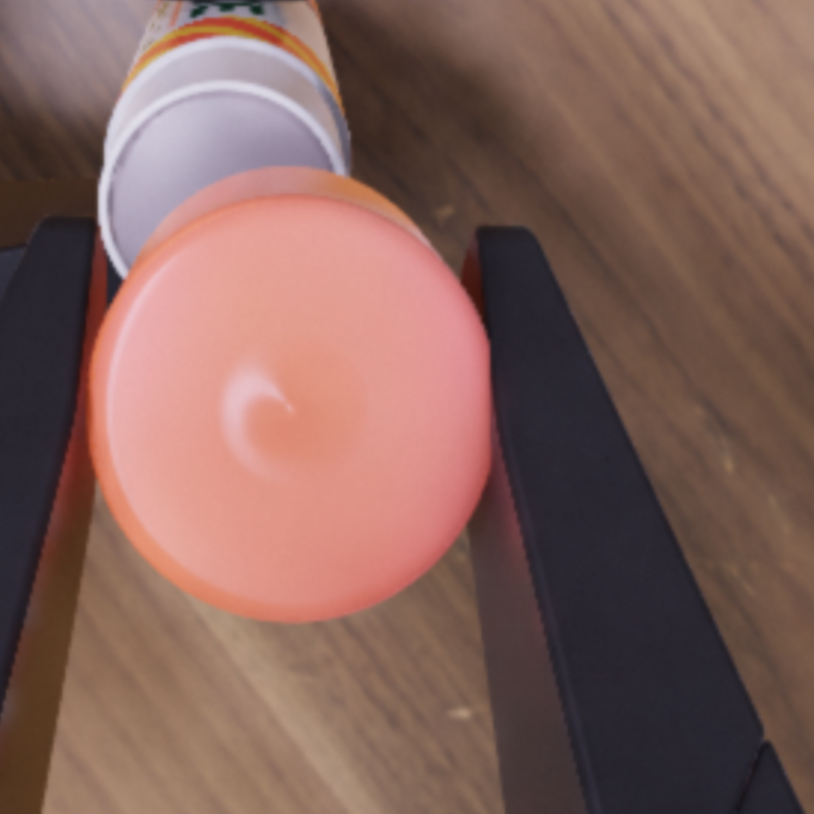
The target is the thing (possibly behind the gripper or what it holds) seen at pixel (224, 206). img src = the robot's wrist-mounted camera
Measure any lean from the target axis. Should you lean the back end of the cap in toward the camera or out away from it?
away
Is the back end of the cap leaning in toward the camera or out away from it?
toward
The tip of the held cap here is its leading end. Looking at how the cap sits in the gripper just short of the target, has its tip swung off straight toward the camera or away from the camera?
Its tip has swung 11° away from the camera.
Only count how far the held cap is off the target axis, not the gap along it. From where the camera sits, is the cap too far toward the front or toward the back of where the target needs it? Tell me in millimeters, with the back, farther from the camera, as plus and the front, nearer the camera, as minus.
+3 mm
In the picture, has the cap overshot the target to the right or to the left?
It has overshot to the right.
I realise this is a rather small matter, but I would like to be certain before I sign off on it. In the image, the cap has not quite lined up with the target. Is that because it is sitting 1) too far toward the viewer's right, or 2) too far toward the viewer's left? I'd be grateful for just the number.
1
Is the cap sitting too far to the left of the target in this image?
No
